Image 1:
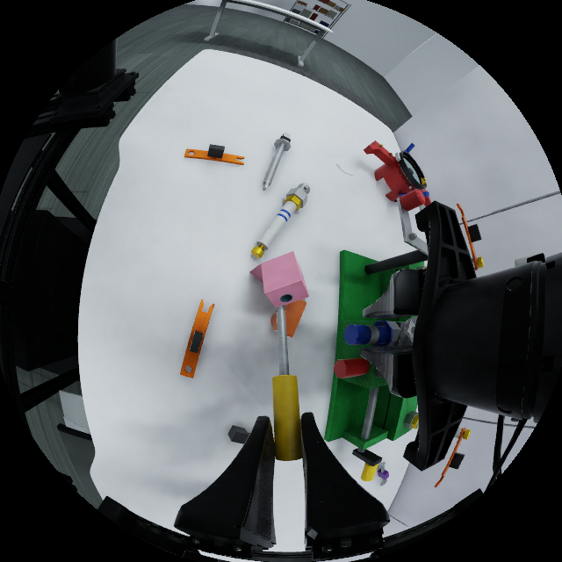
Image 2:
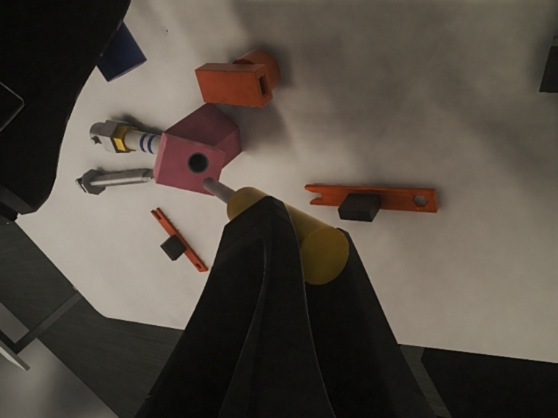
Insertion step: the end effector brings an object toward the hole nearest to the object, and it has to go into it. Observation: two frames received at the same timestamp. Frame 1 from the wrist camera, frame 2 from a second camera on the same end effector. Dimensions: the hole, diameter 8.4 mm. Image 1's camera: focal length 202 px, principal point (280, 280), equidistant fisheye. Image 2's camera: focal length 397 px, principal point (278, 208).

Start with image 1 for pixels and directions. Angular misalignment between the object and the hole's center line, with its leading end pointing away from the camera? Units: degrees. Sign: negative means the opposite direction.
-3.3

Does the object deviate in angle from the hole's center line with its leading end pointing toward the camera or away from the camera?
toward

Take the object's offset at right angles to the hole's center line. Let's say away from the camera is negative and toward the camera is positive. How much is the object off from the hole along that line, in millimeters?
+5.4 mm

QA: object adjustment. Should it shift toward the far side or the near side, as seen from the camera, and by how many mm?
Far side, 5.4 mm

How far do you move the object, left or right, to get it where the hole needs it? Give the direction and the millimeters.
5.2 mm right

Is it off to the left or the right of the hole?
left

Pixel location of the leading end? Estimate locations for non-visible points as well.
(280, 305)

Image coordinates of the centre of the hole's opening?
(286, 298)

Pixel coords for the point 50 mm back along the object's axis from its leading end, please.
(284, 375)

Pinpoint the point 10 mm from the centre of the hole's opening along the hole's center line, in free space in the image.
(288, 309)

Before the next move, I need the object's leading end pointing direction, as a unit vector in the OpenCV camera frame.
[-0.05, -0.79, 0.62]

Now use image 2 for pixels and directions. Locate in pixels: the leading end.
(205, 181)

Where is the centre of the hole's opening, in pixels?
(198, 163)

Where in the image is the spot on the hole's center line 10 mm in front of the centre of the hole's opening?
(201, 166)

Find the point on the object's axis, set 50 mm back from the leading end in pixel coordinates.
(245, 206)

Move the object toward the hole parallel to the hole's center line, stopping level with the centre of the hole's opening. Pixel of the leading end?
(202, 177)

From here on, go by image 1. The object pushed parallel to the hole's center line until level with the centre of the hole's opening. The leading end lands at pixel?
(278, 295)

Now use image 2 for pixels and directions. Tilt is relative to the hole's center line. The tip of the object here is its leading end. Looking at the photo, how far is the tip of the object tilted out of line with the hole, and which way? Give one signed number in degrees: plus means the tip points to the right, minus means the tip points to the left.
-6.7°
